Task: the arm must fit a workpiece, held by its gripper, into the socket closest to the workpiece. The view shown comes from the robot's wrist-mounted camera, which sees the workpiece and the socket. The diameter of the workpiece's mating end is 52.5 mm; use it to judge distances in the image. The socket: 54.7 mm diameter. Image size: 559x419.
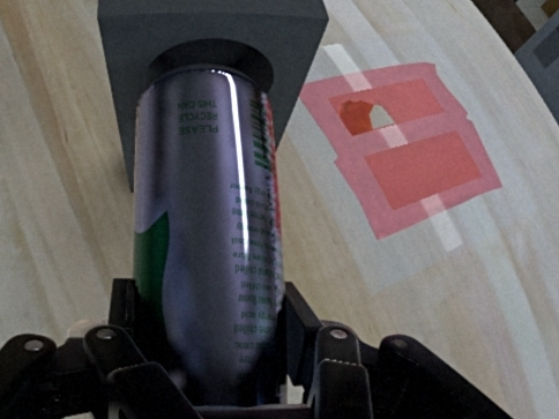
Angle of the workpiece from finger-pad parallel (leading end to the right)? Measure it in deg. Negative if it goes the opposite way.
0

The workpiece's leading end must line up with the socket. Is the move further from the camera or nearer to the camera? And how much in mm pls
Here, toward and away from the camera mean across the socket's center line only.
Further, 4 mm

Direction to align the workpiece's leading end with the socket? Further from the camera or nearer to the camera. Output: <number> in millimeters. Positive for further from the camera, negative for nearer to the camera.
4

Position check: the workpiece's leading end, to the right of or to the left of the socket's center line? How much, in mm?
Left, 3 mm

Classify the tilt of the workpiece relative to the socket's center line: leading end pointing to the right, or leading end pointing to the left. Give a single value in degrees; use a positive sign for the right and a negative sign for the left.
3

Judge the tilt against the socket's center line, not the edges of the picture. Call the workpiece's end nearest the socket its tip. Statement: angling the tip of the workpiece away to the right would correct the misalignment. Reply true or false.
false

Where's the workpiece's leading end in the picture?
(203, 97)

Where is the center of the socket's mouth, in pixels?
(209, 82)

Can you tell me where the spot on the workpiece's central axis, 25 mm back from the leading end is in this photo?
(205, 150)

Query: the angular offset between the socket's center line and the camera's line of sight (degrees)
52°

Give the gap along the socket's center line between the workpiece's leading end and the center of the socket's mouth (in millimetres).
11 mm

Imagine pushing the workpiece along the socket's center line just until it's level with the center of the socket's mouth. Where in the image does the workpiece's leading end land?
(201, 77)
